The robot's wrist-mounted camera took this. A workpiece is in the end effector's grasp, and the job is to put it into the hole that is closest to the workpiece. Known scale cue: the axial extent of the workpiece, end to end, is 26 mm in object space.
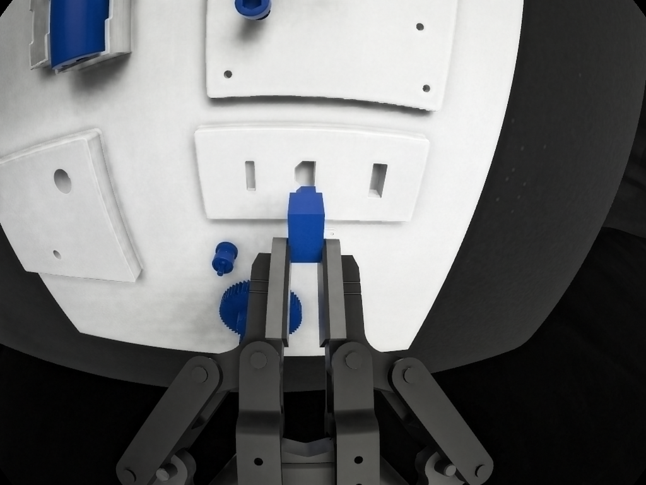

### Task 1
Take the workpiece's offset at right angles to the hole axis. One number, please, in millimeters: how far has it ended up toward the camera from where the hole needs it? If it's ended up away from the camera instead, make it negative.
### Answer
-1.6 mm
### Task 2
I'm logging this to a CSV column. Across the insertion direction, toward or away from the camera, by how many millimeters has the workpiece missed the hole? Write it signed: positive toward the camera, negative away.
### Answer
-1.6
